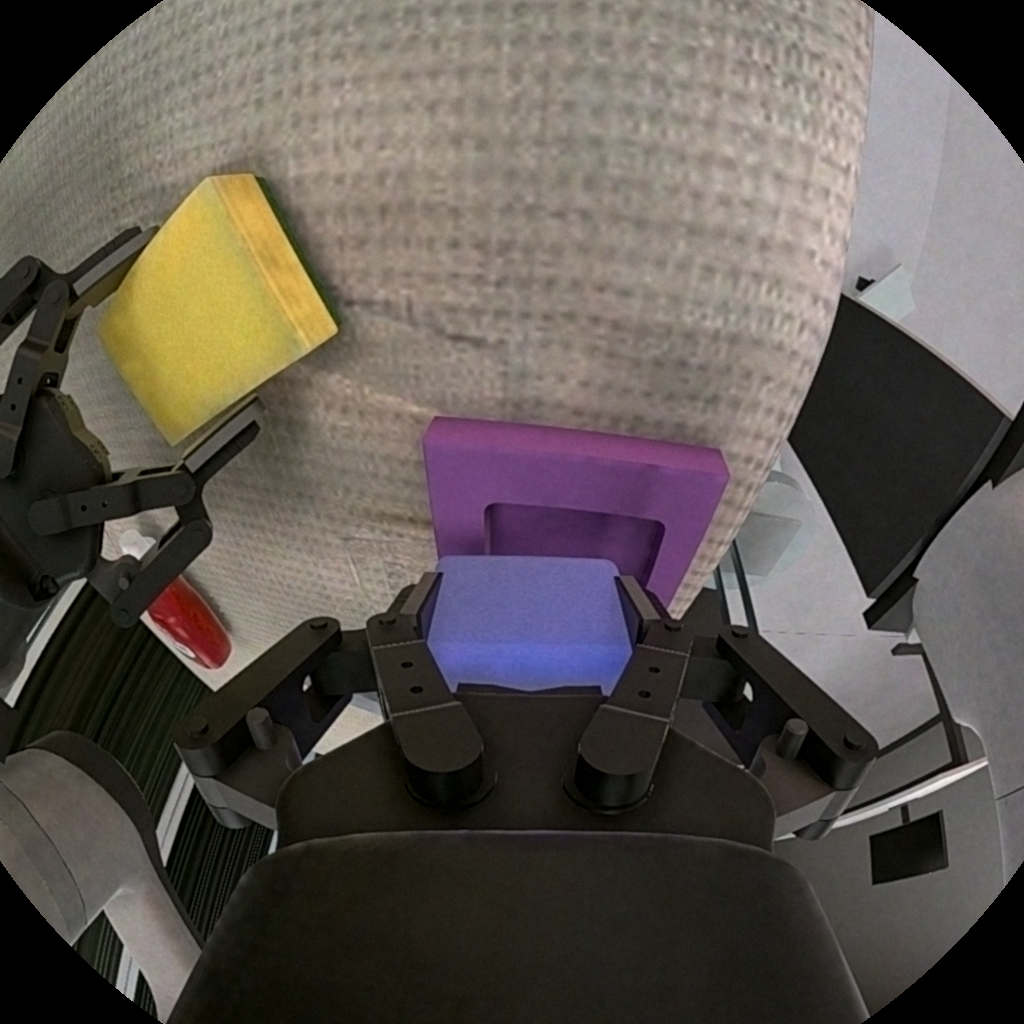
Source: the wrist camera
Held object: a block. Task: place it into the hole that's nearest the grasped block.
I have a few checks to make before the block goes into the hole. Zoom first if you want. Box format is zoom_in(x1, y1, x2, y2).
zoom_in(350, 380, 730, 760)
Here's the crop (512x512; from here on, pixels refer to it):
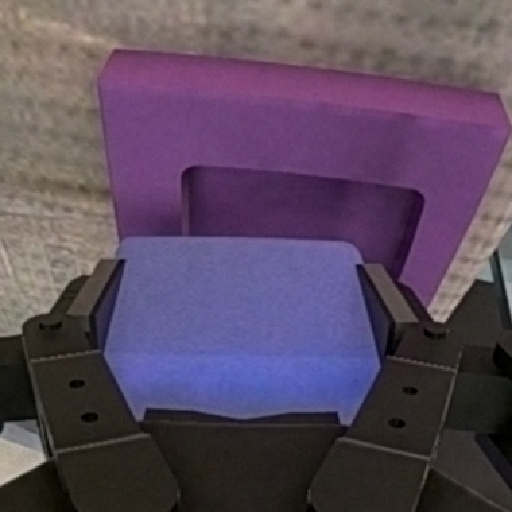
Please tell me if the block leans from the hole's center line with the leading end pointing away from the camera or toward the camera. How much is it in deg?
away, 11 degrees
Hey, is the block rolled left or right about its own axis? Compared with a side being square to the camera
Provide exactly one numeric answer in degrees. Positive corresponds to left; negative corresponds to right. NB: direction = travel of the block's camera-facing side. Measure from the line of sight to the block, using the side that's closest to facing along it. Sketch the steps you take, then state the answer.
Across its leading end, its midline runs from (129,315) to (344,322)
Square to the camera, that would run from (129,316) to (344,321)
So it's rolled about 1° right
So: -1
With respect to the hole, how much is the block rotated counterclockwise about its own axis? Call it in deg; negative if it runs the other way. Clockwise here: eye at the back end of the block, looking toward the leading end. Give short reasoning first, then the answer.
Across its leading end, its midline runs from (129,315) to (344,322)
Matched to the hole, that would run from (129,312) to (343,324)
So it's rolled about 2° counterclockwise
So: 2
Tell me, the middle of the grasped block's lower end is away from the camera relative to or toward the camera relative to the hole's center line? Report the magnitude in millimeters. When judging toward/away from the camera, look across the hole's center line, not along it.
away, 12.3 mm
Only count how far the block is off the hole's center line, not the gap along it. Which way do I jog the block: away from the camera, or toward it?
toward
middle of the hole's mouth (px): (294,257)
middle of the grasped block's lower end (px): (237,320)
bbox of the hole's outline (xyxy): [179, 159, 435, 328]
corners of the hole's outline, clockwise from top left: (179,159), (435,189), (377,328), (184,305)
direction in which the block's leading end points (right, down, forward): [0.04, -0.52, 0.85]
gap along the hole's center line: 18.4 mm
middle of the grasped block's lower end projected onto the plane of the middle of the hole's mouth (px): (243,275)
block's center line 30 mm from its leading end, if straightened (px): (224,405)
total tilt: 13 degrees
